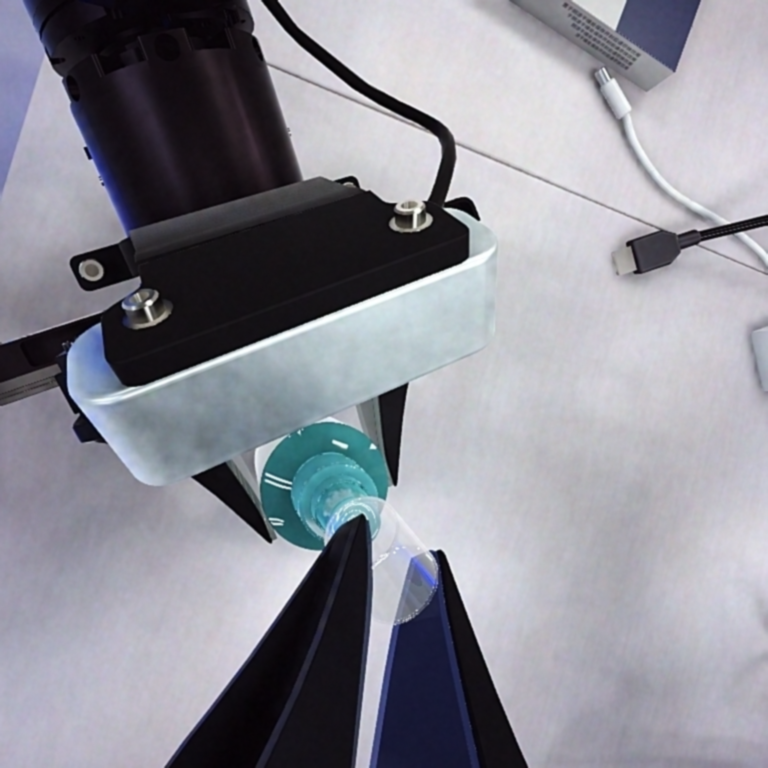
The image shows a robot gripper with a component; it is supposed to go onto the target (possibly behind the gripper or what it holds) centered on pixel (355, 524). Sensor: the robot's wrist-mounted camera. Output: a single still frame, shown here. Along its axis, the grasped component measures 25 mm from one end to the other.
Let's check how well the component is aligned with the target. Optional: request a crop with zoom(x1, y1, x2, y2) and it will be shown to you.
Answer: zoom(280, 470, 410, 600)
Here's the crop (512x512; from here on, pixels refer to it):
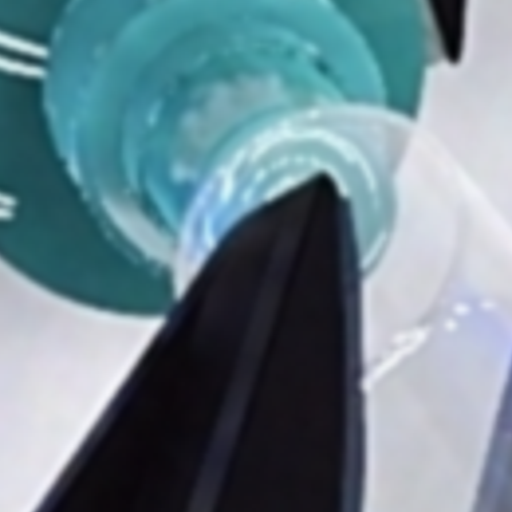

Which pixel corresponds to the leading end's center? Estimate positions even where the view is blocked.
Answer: (324, 248)

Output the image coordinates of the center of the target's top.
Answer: (297, 213)

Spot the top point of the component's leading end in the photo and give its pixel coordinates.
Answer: (333, 103)

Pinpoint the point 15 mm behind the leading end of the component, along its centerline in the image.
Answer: (407, 364)

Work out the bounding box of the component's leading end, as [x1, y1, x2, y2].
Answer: [175, 103, 464, 389]

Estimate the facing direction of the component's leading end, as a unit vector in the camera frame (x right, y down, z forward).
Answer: [-0.37, -0.20, 0.91]

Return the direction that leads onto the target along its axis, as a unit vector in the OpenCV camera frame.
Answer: [-0.26, -0.02, 0.97]

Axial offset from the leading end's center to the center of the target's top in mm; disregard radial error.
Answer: 4 mm

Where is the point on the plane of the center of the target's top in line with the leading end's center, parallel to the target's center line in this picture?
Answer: (311, 231)

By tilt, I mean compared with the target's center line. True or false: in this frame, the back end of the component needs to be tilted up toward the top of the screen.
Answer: True

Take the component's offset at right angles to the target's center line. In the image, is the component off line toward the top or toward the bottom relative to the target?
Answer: Toward the bottom

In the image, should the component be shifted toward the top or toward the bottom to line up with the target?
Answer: Toward the top

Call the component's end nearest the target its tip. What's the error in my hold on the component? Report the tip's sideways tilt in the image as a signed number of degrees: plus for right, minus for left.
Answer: -6.9°

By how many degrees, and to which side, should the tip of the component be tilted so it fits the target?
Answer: 6.9° to the right
